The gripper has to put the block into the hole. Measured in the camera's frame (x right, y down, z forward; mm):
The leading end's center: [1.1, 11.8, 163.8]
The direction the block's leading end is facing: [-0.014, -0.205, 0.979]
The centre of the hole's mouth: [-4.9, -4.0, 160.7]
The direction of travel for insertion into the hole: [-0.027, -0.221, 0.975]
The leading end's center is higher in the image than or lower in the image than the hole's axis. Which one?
Lower
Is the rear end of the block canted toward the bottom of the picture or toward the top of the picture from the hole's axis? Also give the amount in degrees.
1° up
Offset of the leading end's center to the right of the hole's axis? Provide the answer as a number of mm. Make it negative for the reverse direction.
5.9
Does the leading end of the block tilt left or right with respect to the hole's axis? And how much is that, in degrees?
1° right
